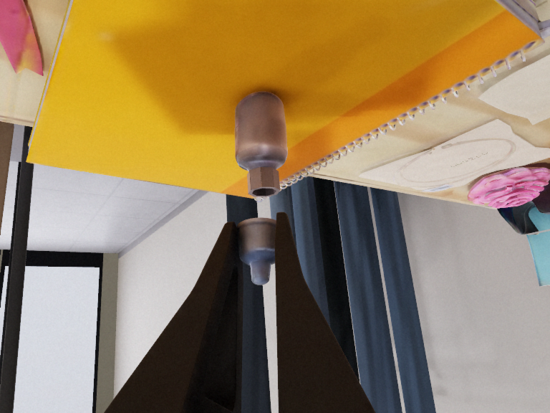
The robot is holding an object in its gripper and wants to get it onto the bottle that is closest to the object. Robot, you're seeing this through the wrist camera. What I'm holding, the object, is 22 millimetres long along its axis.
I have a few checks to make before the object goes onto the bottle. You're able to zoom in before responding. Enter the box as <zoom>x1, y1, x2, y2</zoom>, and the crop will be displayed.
<zoom>210, 140, 350, 280</zoom>
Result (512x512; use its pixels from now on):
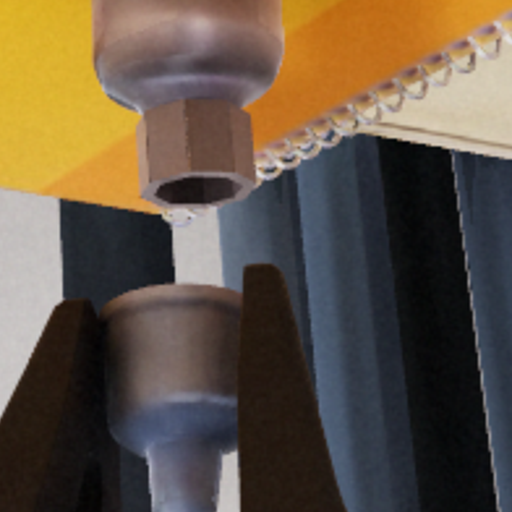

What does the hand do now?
Swing the object's back end 2 degrees right and 12 degrees farther from the camera, pivoting on its leading end. Shift the object 0.3 cm right and 0.3 cm farther from the camera. Then push it straight on.
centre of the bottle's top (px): (198, 191)
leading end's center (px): (179, 318)
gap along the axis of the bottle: 1.5 cm
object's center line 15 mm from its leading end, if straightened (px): (189, 461)
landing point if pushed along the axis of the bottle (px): (170, 182)
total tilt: 12 degrees
